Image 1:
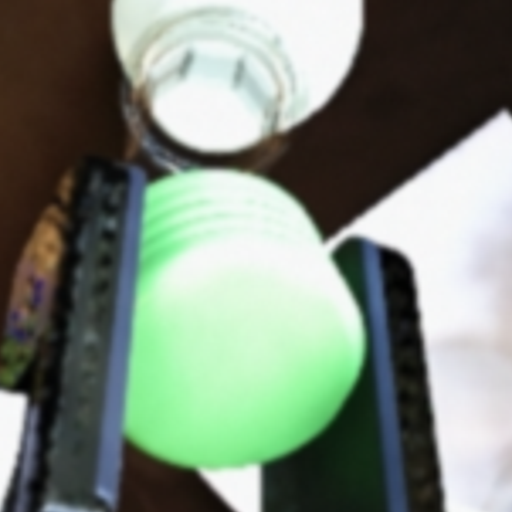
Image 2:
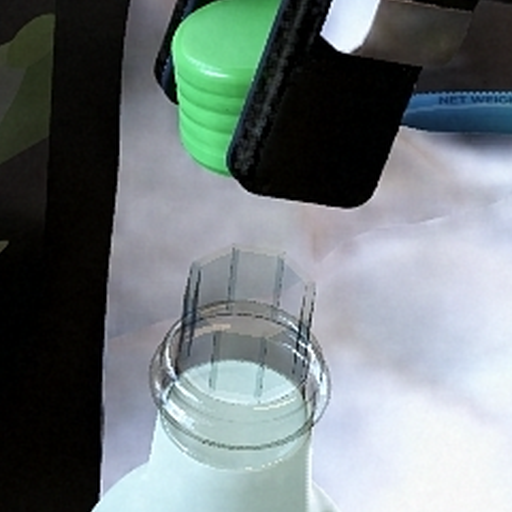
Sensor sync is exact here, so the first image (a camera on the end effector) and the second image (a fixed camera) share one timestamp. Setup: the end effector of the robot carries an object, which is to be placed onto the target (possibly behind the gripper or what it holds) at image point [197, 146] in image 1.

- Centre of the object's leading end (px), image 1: (202, 273)
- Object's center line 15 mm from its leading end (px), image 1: (227, 353)
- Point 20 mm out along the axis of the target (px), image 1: (178, 211)
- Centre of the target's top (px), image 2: (250, 290)
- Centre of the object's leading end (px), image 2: (269, 136)
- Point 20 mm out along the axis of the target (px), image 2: (261, 193)
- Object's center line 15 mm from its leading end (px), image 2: (260, 46)
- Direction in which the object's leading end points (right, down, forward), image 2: [0.05, 0.81, 0.59]
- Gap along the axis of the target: 26.7 mm
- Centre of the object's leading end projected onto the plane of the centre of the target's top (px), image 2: (254, 266)
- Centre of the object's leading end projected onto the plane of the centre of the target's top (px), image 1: (222, 175)

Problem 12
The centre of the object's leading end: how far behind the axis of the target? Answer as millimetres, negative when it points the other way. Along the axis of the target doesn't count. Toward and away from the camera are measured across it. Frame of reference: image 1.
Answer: 3.2

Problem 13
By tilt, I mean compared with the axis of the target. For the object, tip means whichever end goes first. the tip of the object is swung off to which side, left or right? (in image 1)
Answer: left

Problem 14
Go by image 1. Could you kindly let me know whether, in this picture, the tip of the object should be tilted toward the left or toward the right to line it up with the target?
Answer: The tip should be tilted toward the right.
